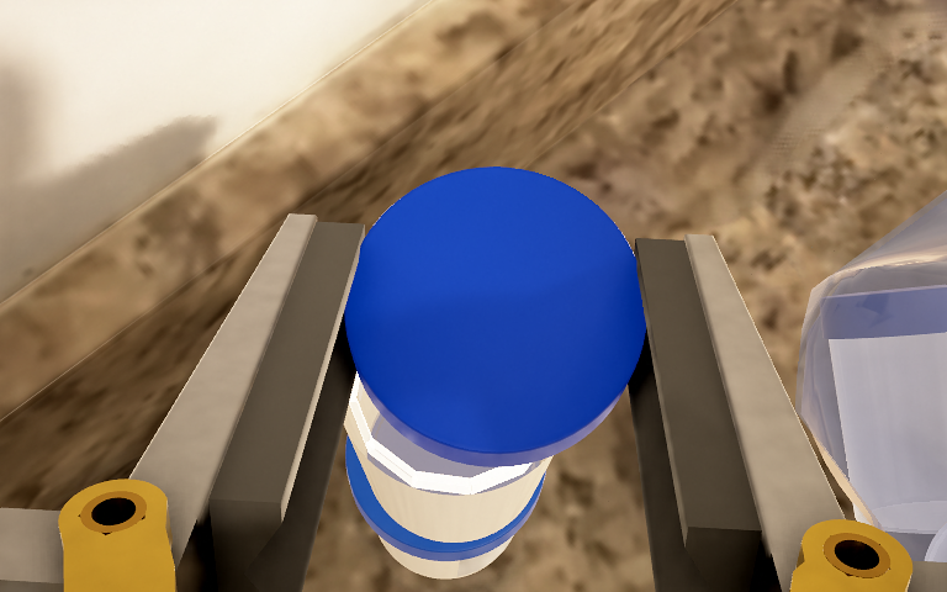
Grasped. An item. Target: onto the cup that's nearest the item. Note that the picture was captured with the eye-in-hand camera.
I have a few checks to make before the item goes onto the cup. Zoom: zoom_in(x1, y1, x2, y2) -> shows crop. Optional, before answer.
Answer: zoom_in(230, 62, 760, 592)
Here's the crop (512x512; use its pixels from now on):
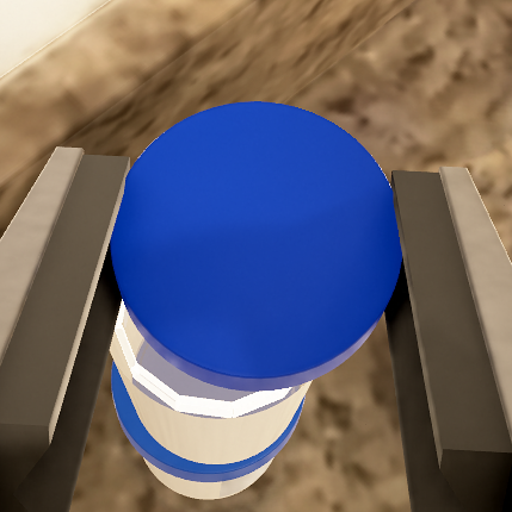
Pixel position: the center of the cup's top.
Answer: x=219, y=304
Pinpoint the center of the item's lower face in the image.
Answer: x=255, y=252
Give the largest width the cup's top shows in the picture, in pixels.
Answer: 211
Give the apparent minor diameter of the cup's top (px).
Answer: 198
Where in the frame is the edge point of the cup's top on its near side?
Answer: x=210, y=408
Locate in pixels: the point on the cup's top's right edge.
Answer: x=325, y=313
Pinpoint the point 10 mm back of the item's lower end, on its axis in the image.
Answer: x=256, y=233
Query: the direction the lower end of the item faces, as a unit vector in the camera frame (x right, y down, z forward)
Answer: [-0.01, 0.32, 0.95]
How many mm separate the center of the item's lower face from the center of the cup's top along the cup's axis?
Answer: 26 mm
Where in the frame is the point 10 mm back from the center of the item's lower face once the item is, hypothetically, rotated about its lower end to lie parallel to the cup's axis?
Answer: x=258, y=228
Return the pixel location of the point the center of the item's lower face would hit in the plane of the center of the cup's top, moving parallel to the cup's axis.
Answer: x=248, y=305
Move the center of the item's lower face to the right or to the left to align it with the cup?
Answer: left
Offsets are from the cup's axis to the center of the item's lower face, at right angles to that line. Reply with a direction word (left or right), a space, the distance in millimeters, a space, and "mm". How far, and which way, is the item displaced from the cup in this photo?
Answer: right 5 mm
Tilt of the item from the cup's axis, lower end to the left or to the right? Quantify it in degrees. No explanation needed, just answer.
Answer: 0.6 degrees right
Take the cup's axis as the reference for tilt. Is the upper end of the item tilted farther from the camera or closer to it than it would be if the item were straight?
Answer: closer
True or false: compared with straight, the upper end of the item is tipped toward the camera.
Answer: True
